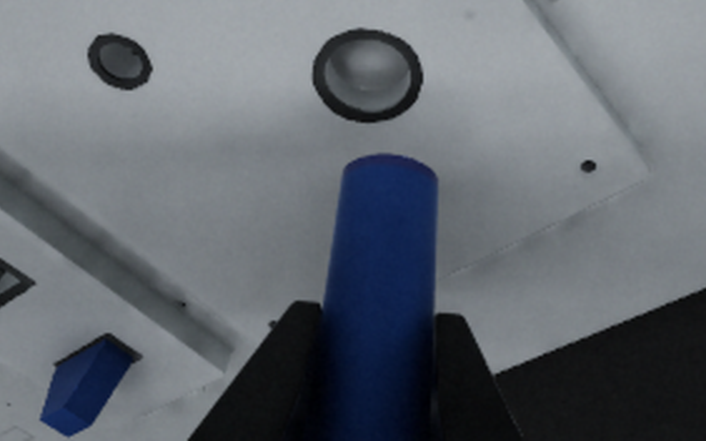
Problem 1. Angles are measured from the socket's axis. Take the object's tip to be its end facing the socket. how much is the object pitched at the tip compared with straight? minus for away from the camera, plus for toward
+19°
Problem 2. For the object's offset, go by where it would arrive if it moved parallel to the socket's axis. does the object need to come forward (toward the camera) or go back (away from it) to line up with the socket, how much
forward, 2.7 mm
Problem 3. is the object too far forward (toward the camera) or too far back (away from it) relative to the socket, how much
too far back, 2.7 mm
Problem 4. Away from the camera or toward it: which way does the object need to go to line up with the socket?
toward
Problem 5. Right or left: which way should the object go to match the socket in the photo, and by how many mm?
Left, 6.2 mm
